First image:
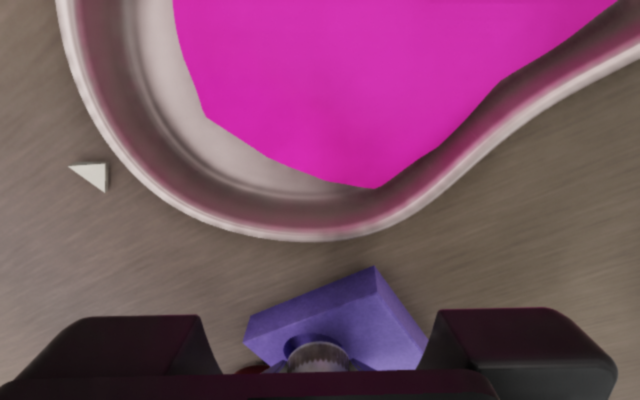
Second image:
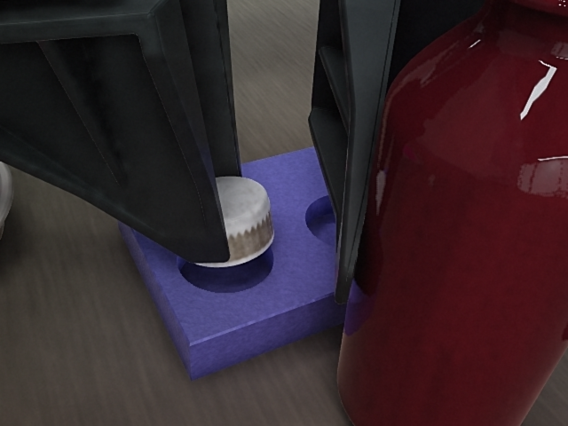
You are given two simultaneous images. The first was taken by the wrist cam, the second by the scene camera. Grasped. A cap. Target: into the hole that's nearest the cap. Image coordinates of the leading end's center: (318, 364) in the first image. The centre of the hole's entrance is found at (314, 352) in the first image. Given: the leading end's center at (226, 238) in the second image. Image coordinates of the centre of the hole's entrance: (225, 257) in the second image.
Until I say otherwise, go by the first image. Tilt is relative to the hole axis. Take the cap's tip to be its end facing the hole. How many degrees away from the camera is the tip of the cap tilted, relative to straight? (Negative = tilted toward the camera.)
9.8°
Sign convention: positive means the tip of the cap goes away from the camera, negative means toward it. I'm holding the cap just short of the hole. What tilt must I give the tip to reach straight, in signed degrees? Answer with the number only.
-9.8
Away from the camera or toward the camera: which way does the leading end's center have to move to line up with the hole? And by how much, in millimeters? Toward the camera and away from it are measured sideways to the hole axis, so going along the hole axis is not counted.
away, 0.2 mm
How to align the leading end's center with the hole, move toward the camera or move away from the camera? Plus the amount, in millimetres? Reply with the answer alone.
away, 0.2 mm
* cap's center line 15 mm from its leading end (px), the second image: (219, 198)
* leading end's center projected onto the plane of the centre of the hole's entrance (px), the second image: (226, 252)
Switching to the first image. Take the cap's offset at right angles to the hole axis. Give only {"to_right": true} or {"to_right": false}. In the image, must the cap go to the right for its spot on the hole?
{"to_right": false}
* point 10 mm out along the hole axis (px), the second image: (225, 234)
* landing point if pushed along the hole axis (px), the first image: (319, 353)
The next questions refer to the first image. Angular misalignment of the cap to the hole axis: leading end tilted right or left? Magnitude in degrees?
left, 5.4°
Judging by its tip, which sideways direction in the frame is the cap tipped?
Left
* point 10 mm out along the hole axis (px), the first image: (312, 372)
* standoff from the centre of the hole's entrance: 5.9 mm
